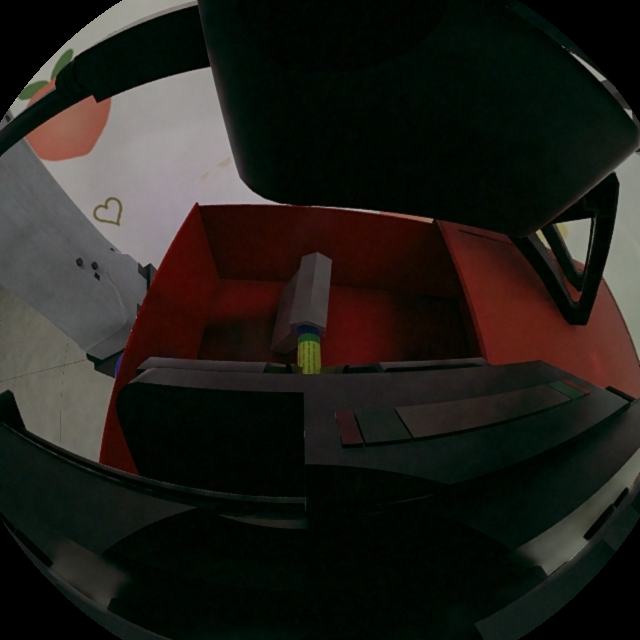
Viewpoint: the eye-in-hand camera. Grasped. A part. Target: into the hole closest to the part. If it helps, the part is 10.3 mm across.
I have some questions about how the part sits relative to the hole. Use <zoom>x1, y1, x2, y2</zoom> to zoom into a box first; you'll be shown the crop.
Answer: <zoom>250, 300, 350, 400</zoom>
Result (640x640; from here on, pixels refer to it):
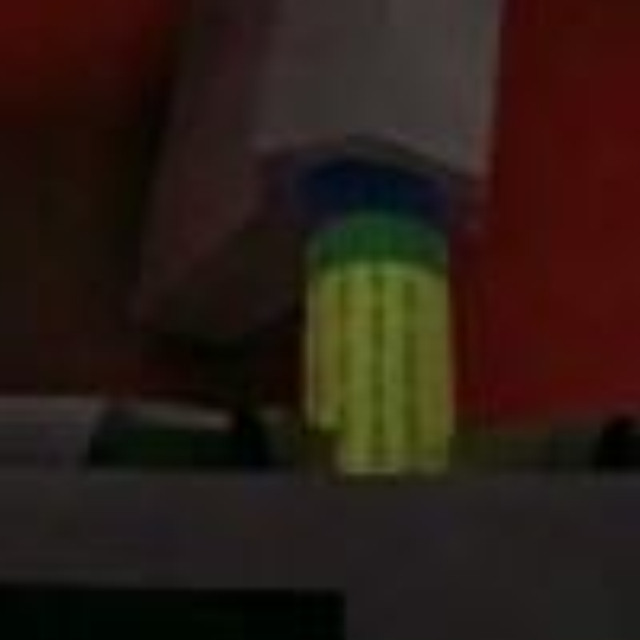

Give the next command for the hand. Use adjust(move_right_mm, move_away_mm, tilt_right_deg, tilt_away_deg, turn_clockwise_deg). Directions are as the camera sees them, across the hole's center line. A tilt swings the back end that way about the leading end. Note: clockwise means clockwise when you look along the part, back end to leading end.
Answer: adjust(-0.9, -1.6, -6, 4, 0)
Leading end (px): (377, 234)
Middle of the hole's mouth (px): (369, 197)
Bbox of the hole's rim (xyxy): [294, 158, 445, 233]
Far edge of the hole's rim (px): (365, 232)
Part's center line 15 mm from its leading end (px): (379, 418)
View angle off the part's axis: 59°
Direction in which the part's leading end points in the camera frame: [-0.03, -0.82, 0.57]
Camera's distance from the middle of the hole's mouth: 12.3 cm
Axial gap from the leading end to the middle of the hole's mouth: 2 mm
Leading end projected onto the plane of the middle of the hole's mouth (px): (380, 209)
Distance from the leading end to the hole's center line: 2 mm
